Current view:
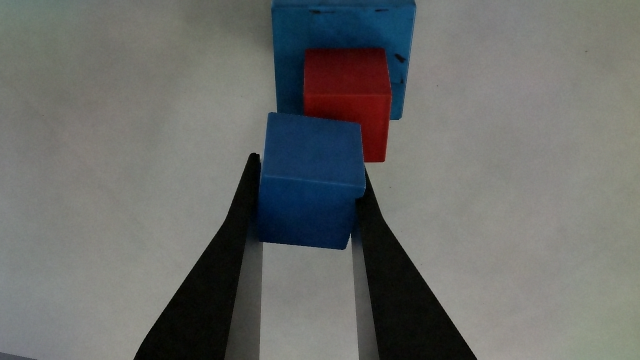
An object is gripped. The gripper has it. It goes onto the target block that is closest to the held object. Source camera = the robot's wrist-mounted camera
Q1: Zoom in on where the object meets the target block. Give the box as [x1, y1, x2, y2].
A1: [120, 30, 440, 350]
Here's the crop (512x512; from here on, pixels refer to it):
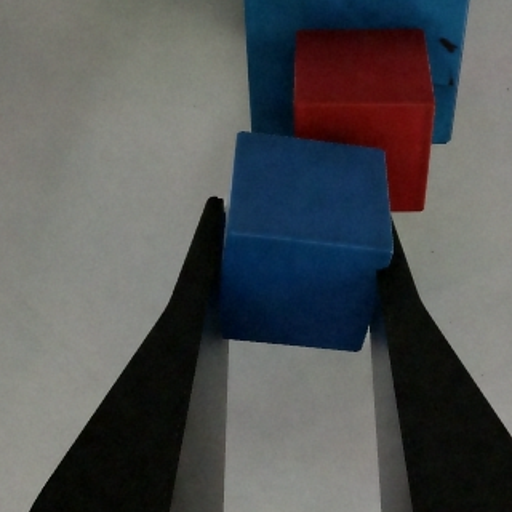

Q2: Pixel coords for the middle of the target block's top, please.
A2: (362, 161)

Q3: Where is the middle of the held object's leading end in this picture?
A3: (300, 193)

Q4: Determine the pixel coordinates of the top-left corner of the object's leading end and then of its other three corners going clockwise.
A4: (236, 128), (385, 147), (356, 250), (222, 235)

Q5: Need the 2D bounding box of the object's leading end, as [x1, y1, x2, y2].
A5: [222, 128, 385, 250]

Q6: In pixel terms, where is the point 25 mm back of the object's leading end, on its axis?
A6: (299, 282)

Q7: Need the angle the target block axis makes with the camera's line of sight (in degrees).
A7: 39 degrees

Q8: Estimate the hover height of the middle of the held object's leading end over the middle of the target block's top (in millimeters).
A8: 8 mm

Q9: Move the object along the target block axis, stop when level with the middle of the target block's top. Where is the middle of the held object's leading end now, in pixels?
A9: (300, 167)

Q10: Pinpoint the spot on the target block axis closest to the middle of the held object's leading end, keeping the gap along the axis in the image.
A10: (364, 187)

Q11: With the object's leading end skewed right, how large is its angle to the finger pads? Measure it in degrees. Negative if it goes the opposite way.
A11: 0

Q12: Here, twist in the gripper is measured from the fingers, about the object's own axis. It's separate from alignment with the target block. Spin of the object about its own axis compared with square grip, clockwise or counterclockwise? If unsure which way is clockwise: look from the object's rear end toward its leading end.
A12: clockwise

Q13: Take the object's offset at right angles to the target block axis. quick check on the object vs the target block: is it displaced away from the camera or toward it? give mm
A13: away from the camera, 1 mm

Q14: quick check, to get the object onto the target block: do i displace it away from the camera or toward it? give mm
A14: toward the camera, 1 mm

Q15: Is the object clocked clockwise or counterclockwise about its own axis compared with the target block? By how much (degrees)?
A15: clockwise, 10 degrees

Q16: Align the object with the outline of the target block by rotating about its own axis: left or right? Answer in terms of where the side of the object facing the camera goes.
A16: left

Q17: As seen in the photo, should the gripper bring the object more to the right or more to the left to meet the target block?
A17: It should bring it more to the right.
